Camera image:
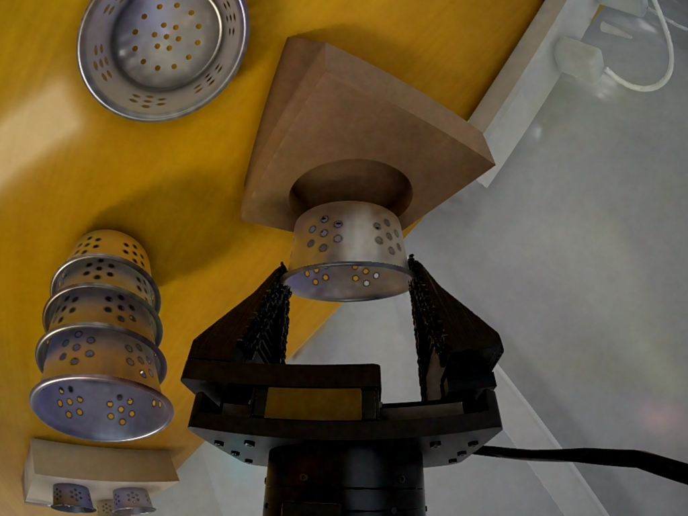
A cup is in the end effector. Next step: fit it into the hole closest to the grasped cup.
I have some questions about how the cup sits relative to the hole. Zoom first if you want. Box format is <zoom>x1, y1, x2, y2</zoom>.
<zoom>210, 90, 450, 330</zoom>
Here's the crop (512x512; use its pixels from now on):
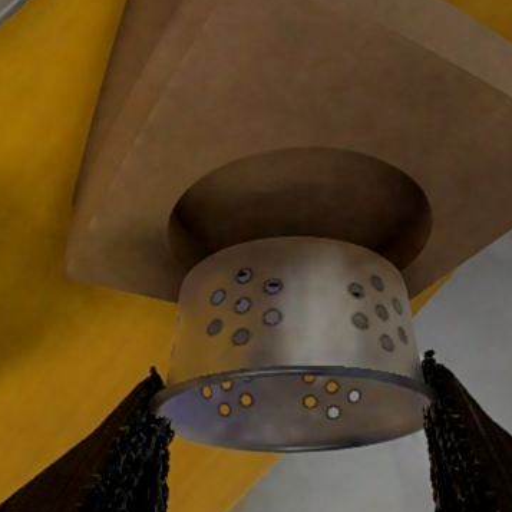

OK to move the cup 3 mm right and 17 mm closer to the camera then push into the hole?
Not yet. Swing the cup's rear end 5 deg closer to the camera, pivoting on its leading end. Then make that move, and slide it straight in.
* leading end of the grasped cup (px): [292, 289]
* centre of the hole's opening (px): [300, 236]
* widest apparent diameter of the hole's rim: 265 px
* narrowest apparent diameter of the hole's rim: 155 px
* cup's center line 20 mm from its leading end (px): [294, 360]
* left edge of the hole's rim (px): [169, 246]
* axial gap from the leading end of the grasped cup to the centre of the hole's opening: 5 mm
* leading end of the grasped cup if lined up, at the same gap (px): [301, 253]
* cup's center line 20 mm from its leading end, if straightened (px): [296, 357]
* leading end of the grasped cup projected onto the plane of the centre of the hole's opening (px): [291, 273]
